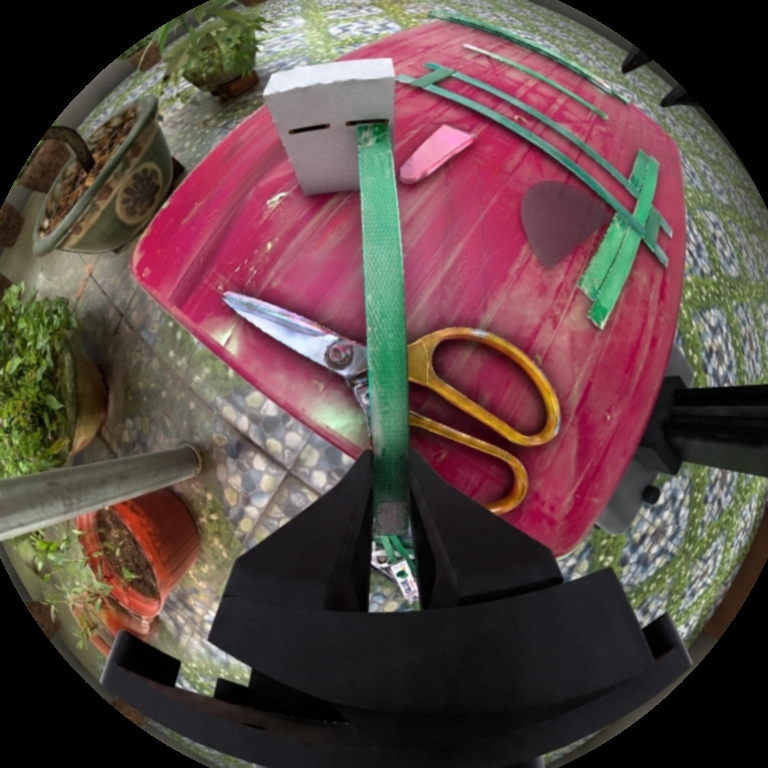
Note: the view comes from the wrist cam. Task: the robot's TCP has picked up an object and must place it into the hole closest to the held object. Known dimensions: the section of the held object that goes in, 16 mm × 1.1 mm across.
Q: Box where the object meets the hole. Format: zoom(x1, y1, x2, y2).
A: zoom(330, 100, 440, 210)
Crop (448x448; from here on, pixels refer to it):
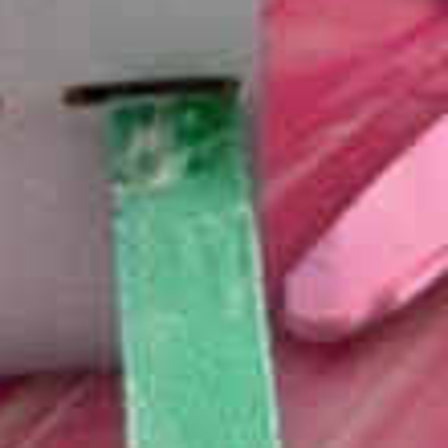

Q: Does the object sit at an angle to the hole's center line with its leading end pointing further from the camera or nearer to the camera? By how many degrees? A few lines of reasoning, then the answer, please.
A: If it were straight, the object would be seen about 36° from end-on
It's seen about 43° from end-on
Its back end leans 43 - 36 = 7° further from the camera, so its leading end points nearer to the camera
=> 7 deg nearer

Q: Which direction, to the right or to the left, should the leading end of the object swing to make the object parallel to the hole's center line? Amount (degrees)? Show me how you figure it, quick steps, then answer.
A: Leading end at (172, 97)
30 mm back along its center line: (180, 266)
If it were straight, that would be at (179, 245)
The difference has a component of 1.5 px to the right
At about 9.11 px/mm, that's 1.5 / 9.11 = 0.2 mm
Its back end leans asin(0.2 / 30) = 0° that way
=> 0 deg

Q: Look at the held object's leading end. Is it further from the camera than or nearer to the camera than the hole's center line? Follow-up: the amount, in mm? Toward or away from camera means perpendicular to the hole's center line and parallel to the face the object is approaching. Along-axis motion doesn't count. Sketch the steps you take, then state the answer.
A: Leading end at (172, 97), hole at (151, 90)
Gap along the axis ≈ 1.5 mm
Pushed straight in, it lands at (172, 91)
Its miss has a component of 2.5 px further from the camera
Scale that way ≈ 5.78 px/mm
Offset = 2.5 / 5.78 = 0.4 mm
=> 0.4 mm further
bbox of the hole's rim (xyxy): [78, 78, 223, 103]
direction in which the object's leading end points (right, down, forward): [-0.05, -1.00, -0.08]
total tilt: 7 deg
